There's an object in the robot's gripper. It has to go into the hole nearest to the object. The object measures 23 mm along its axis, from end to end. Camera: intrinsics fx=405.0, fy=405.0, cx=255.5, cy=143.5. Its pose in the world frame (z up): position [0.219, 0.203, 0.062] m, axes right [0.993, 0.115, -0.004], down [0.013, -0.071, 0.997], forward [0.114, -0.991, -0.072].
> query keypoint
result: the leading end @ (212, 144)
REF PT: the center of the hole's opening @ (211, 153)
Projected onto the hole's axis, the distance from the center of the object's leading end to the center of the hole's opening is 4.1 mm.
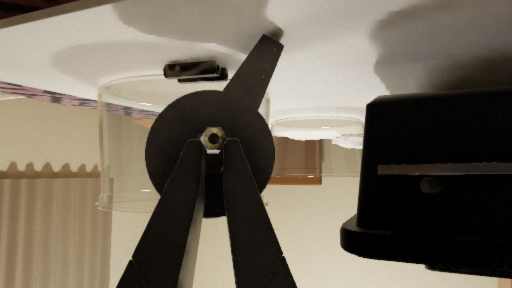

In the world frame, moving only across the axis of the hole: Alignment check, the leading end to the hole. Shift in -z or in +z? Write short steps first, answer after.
Move right ≈ -0.4 mm, along [1.00, 0.00, 0.00]
Move down in the image ≈ 2.6 mm, along [0.00, 0.00, 1.00]
z: -0.4 × 0.0 + 2.6 × 1.0 = 2.6 mm
Answer: +z
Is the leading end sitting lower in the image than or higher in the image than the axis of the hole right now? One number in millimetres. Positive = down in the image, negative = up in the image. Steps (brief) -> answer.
Leading end at (212, 144), hole at (211, 153)
Gap along the axis ≈ 4.1 mm
Pushed straight in, it lands at (212, 145)
Its miss has a component of 8.3 px up in the image
Scale that way ≈ 3.26 px/mm
Offset = 8.3 / 3.26 = 2.5 mm
Answer: -2.5
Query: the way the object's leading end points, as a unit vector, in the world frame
[0.00, -1.00, -0.01]
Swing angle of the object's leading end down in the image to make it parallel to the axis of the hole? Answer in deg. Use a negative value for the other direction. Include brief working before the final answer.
Leading end at (212, 144)
20 mm back along its center line: (213, 139)
If it were straight, that would be at (213, 138)
The difference has a component of 1.1 px down in the image
At about 4.02 px/mm, that's 1.1 / 4.02 = 0.3 mm
Its back end leans asin(0.3 / 20) = 1° that way, so its leading end points up in the image
Answer: +1
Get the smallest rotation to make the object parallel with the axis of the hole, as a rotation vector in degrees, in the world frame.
[-1, 0, 0]
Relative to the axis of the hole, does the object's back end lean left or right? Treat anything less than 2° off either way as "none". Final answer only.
none
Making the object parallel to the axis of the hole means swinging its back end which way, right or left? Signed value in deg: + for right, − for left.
0
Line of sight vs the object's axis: 3°
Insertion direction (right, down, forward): [-0.11, 0.07, 0.99]
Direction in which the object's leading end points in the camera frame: [-0.12, 0.06, 0.99]
